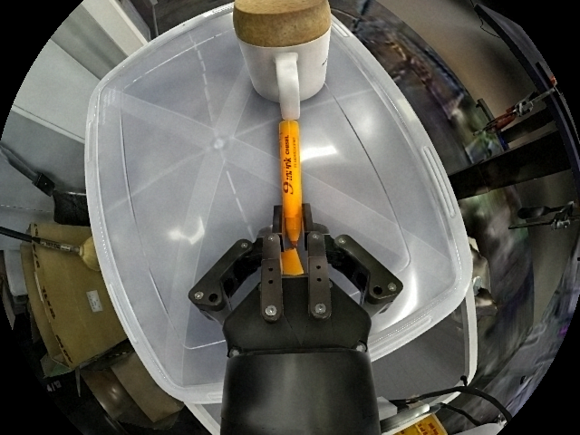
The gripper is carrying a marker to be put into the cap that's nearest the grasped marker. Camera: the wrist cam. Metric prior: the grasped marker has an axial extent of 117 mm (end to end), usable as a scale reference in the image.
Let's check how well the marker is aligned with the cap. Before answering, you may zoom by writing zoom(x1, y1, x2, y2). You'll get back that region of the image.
zoom(250, 180, 350, 280)
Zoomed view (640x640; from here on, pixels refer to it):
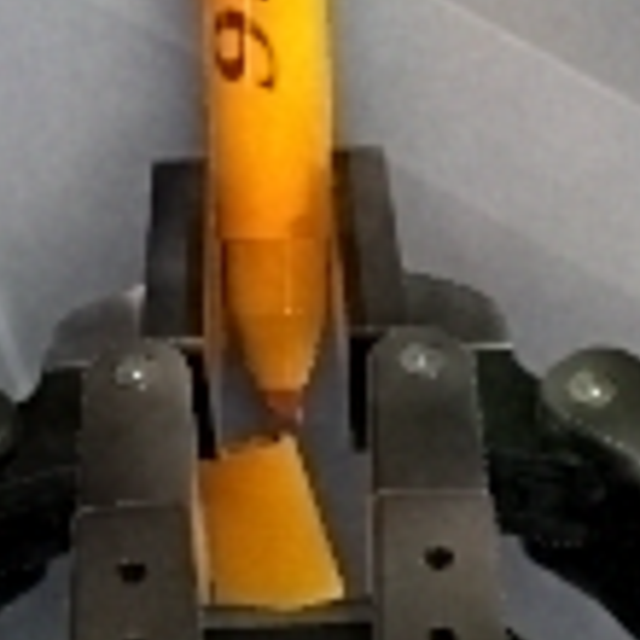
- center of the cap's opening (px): (239, 449)
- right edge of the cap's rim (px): (284, 436)
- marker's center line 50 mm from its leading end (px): (271, 69)
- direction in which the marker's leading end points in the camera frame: [0.04, 1.00, 0.02]
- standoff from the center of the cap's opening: 2.4 mm
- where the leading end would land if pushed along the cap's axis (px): (291, 436)
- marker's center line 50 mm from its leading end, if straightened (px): (195, 85)
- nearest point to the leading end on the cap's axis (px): (234, 433)

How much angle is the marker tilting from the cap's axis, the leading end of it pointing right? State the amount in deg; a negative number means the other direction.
-13

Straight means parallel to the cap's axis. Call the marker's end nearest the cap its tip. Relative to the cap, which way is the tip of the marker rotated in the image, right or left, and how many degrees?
Left, 13 degrees
